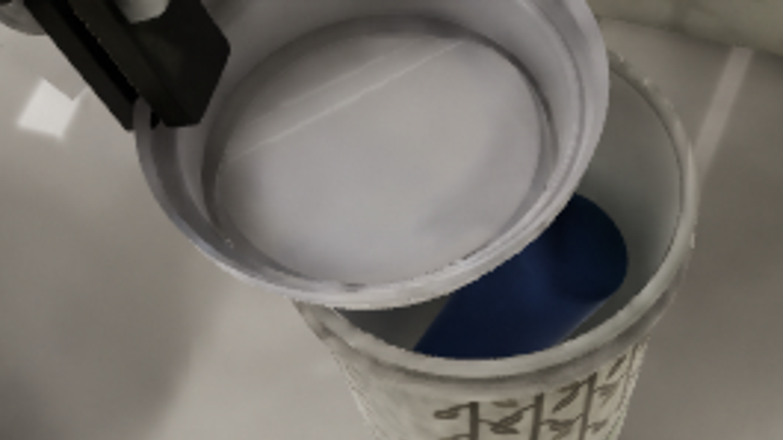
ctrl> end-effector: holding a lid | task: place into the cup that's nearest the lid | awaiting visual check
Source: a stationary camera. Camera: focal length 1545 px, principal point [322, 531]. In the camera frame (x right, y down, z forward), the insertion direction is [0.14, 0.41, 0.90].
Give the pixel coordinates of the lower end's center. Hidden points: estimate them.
[377, 155]
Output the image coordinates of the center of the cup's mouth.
[478, 186]
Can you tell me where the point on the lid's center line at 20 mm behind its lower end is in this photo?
[366, 91]
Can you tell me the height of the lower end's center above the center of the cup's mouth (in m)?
0.0115 m
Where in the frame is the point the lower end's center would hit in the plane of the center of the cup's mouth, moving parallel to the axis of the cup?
[383, 190]
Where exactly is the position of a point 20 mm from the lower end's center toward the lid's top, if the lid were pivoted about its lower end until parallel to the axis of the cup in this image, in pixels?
[366, 89]
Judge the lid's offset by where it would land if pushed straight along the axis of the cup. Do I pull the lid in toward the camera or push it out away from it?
Pull it in toward the camera, 2.4 mm.
